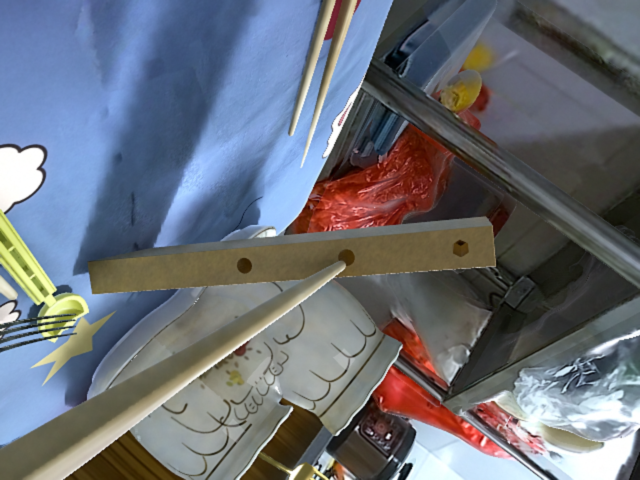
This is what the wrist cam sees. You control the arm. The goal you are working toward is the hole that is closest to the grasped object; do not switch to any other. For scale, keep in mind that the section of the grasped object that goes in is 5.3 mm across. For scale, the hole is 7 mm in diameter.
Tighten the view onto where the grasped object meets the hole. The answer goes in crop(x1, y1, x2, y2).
crop(290, 200, 390, 300)
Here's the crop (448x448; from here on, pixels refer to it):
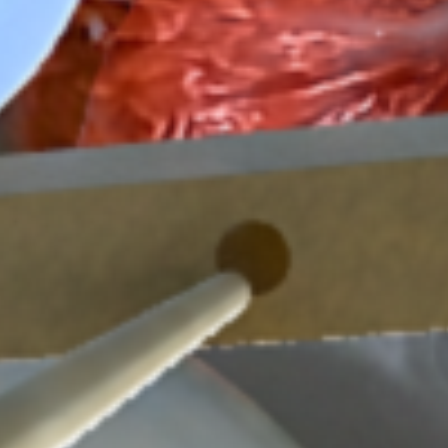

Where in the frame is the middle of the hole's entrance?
(253, 258)

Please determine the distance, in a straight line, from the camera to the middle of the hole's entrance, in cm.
22.1 cm

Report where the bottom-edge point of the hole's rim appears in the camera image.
(252, 295)

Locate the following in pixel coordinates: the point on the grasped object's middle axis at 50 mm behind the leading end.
(52, 407)

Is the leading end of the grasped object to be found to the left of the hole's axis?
yes

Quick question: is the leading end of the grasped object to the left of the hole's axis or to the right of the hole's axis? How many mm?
left, 2 mm

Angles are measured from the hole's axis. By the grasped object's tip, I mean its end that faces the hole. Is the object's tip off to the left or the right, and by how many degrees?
The right, 3.0°

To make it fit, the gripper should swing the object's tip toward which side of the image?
Left

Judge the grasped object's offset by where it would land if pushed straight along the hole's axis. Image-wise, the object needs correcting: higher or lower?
Higher

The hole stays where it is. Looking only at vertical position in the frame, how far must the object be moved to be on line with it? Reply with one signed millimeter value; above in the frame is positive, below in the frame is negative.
+3 mm

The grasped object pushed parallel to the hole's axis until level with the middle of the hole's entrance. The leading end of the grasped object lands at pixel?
(235, 288)

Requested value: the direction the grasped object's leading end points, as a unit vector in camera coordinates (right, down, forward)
[0.31, -0.13, 0.94]

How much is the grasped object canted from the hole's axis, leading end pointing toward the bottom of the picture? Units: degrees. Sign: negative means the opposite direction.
-1.4

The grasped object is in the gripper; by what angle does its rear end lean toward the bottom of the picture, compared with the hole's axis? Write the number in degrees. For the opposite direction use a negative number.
1.4

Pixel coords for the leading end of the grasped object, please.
(233, 289)
